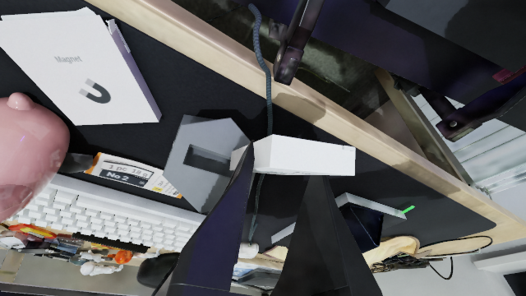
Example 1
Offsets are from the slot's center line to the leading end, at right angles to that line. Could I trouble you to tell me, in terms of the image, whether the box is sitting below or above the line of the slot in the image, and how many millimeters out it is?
Below, 4.1 mm
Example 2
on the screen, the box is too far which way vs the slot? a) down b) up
a
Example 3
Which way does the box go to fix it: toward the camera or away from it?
Toward the camera, 34.8 mm.
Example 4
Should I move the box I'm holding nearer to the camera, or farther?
I should move it nearer.
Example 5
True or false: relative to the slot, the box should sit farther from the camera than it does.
False
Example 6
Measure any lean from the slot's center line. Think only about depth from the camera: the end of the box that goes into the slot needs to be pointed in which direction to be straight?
Toward the camera
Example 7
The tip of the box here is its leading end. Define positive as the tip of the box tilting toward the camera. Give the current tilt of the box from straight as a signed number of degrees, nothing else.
-4
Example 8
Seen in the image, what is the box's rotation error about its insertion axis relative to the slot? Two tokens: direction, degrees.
anticlockwise 11
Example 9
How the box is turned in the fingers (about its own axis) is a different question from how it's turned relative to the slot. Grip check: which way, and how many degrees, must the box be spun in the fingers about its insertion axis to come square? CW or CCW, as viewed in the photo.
CW 12°
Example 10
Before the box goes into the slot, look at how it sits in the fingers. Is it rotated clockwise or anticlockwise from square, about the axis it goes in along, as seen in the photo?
It's rotated anticlockwise from square.
